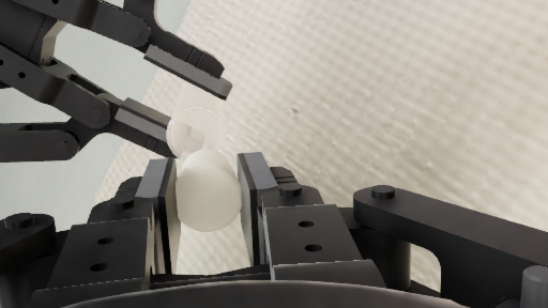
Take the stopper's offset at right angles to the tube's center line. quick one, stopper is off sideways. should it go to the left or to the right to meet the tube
to the left
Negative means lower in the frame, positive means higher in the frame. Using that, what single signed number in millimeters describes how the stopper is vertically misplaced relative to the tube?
-10 mm
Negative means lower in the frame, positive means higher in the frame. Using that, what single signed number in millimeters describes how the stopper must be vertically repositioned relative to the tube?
+10 mm
